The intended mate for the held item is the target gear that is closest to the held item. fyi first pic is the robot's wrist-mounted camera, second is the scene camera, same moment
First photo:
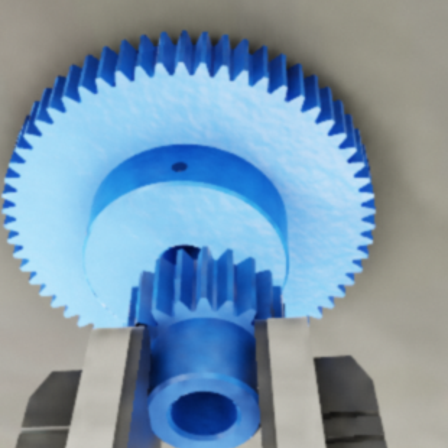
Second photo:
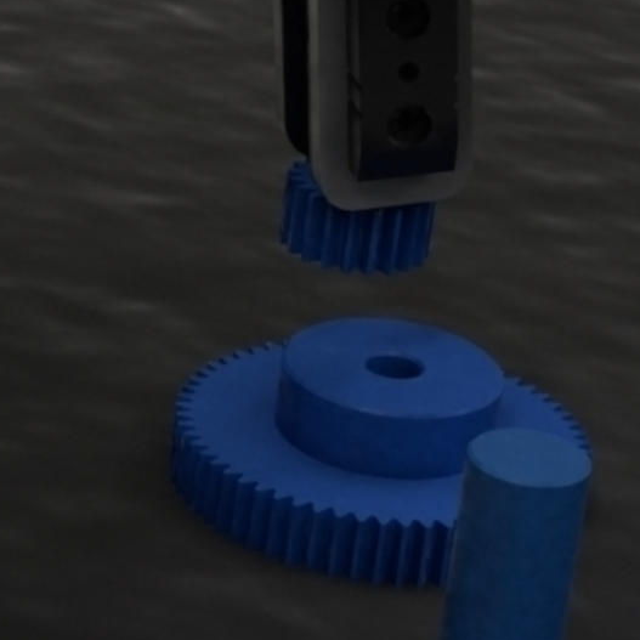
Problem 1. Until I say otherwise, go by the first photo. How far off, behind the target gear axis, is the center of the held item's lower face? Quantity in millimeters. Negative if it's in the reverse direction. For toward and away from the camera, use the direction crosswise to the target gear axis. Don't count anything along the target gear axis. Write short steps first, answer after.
The first photo: leading end at (206, 306), target gear at (185, 267)
The second photo: leading end at (353, 245), target gear at (393, 364)
Let g be the gap along the axis, d the offset away from the first photo's camera, and s the offset to the right in the first photo
s ≈ 3.6 mm
In the first photo it looks 5.2 mm out along the axis: 0.65 g + 0.76 d - 0.01 s = 5.2
In the second photo it looks -8.2 mm across the axis (right is positive): 0.98 d - 0.19 s = -8.2
Solving: g = 17.0 mm, d = -7.7 mm
So: -7.7

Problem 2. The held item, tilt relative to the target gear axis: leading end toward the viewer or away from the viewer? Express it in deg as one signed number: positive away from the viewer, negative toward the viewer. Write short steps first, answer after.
If it were straight, the held item would be seen about 43° from end-on
It's seen about 43° from end-on
Its rear end leans 43 - 43 = 0°
So: 0

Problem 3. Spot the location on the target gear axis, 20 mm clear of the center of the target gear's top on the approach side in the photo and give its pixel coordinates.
(178, 358)

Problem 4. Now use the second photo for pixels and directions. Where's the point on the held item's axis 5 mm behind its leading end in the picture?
(358, 214)

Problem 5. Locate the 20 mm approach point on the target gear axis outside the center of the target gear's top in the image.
(411, 240)

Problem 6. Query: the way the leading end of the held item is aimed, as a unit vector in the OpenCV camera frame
[-0.12, 0.92, 0.38]

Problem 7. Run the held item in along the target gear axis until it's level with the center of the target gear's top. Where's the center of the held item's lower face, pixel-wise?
(339, 351)

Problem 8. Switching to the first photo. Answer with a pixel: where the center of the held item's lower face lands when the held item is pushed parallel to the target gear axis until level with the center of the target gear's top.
(210, 230)

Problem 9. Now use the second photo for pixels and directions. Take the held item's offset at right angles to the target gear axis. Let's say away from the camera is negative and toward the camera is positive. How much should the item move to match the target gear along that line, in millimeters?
+2.1 mm

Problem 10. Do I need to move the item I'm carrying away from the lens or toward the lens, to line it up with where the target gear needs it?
I need to move it toward the lens.
